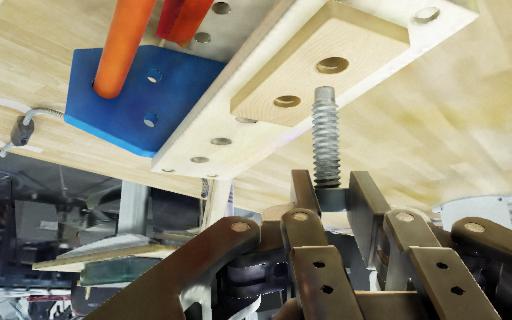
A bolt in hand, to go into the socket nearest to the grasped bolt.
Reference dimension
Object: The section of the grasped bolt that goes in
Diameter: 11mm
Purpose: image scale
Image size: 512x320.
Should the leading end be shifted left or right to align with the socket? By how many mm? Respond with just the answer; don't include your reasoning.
Right, 4.2 mm
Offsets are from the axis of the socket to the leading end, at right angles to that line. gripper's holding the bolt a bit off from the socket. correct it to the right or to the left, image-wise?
to the right
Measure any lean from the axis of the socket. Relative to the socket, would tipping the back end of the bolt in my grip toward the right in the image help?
Yes
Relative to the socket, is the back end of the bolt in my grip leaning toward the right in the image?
No
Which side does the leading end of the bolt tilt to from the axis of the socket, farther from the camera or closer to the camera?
Closer
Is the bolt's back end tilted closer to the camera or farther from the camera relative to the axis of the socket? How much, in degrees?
Farther, 15°
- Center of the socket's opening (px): (332, 66)
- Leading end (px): (324, 87)
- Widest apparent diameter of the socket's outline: 33 px
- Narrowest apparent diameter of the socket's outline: 17 px
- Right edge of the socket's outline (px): (349, 64)
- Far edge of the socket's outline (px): (333, 74)
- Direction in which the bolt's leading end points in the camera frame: [-0.02, -1.00, 0.08]
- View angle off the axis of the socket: 59°
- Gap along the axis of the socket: 10.2 mm
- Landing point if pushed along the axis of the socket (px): (322, 66)
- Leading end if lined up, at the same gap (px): (334, 87)
